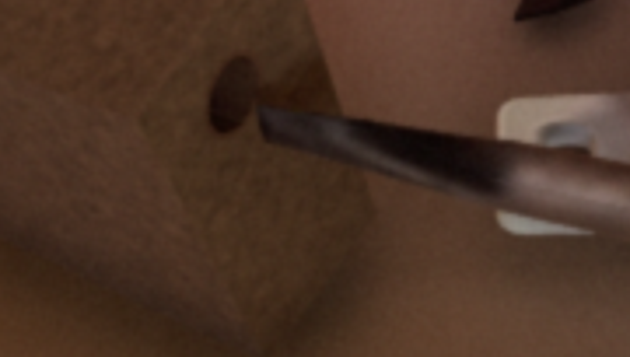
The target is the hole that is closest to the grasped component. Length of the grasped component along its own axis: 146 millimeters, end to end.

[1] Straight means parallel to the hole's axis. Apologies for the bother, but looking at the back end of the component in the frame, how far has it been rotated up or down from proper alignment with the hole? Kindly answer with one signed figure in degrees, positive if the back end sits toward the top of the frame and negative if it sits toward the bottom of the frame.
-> +6°

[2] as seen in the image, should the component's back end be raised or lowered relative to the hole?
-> it should be lowered.

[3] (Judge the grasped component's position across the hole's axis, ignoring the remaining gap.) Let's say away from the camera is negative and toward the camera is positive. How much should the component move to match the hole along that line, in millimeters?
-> +1.5 mm

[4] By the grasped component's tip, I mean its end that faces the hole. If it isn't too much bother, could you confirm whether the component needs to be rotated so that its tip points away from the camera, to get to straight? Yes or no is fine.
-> Yes

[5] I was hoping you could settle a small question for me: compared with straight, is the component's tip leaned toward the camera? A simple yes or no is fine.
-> Yes

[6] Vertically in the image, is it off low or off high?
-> Low

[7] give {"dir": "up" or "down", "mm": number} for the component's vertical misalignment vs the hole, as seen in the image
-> {"dir": "down", "mm": 1.3}

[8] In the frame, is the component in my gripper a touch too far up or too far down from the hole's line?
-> down
